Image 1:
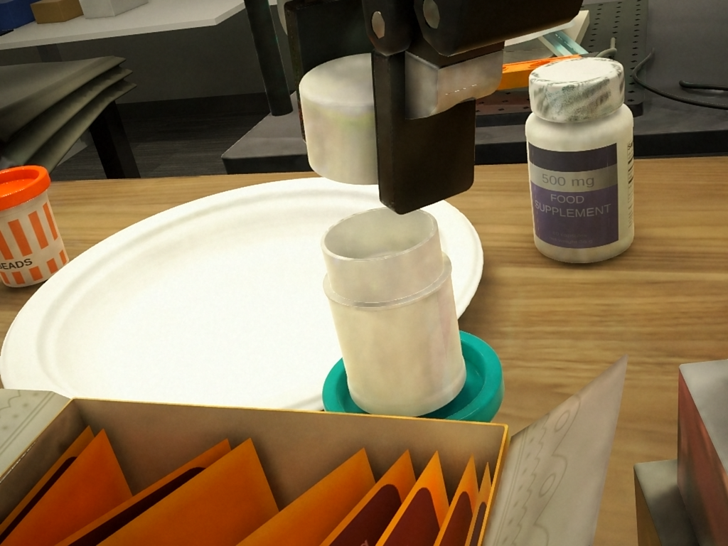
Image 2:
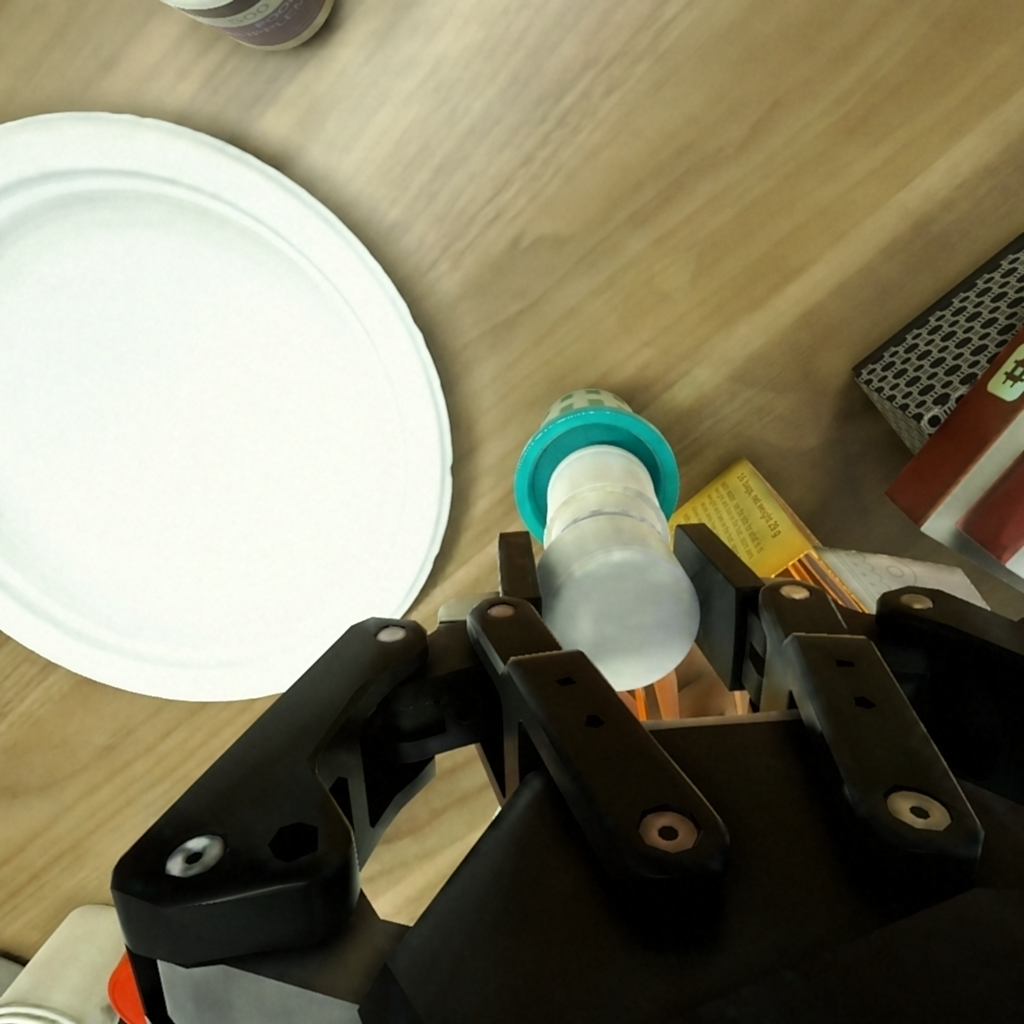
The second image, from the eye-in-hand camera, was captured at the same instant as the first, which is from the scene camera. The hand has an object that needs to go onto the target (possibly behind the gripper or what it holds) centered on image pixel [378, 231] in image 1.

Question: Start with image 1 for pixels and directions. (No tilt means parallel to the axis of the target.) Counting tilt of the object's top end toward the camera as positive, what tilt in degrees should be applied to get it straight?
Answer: -6°
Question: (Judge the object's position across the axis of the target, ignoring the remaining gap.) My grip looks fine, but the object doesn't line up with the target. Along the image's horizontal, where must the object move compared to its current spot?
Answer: To the left of it.
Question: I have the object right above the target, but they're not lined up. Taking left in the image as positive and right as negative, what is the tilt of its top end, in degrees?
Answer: -5°
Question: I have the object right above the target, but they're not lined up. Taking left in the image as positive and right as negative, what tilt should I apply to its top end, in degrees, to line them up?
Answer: 5°
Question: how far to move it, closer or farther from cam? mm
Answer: closer, 4.1 mm
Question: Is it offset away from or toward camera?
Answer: Away
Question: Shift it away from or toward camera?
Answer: Toward
